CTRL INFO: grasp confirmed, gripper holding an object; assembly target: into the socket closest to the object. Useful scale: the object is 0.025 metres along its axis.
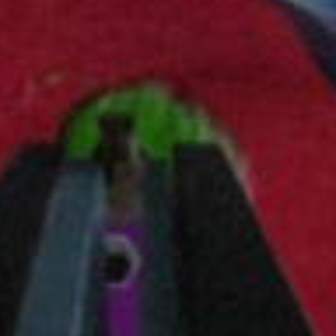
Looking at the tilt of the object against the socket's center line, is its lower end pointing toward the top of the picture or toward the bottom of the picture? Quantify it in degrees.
down, 4.0°

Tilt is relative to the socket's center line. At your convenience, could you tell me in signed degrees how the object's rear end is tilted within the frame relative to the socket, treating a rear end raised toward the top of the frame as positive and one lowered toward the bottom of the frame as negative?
+4.0°

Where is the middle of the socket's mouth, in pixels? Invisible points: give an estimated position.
(110, 261)

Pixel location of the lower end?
(124, 207)

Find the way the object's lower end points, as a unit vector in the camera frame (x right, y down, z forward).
[-0.04, 0.17, 0.98]

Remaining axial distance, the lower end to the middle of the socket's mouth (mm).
Hard to tell from nearly end-on: probably 31 to 44 mm. A look from the side would settle it.

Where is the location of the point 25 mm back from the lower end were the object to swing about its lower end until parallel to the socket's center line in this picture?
(118, 138)

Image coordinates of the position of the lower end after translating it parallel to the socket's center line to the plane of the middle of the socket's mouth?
(129, 254)
